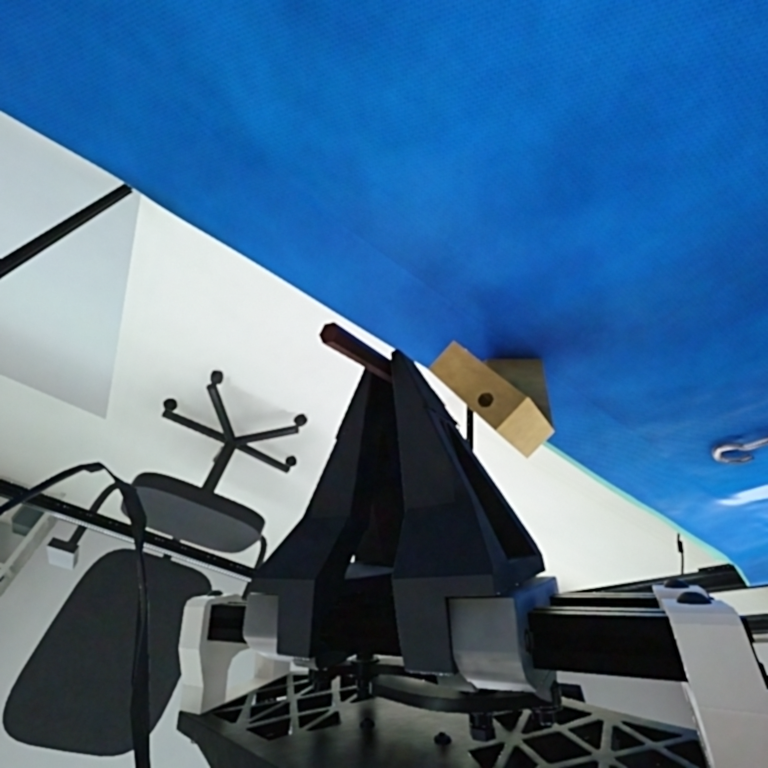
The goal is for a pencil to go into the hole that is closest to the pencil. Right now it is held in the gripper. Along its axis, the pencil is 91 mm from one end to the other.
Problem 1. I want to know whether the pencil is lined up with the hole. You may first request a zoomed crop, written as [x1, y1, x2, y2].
[420, 350, 520, 450]
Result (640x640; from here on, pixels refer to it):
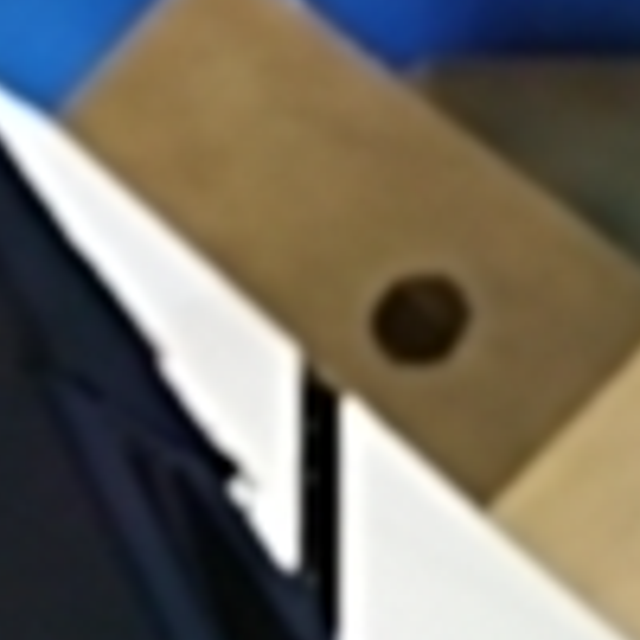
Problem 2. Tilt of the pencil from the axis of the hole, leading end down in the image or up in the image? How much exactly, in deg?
Can't tell exactly from this view: probably between 18° up and 16° down. A closer look or another angle would help.
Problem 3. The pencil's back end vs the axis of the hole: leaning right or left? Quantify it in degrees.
Can't tell exactly from this view: probably between 23° left and 10° right. I'd look again from closer, or from another side.
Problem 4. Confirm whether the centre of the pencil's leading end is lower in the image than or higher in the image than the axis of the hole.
lower
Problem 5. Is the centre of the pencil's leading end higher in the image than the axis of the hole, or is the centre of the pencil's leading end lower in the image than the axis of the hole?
lower
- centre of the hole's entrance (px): [419, 319]
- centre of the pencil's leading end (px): [166, 355]
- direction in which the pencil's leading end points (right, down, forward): [0.50, 0.27, 0.82]
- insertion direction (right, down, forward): [0.55, 0.38, 0.75]
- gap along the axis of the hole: 12 mm
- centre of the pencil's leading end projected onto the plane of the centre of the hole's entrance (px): [233, 408]
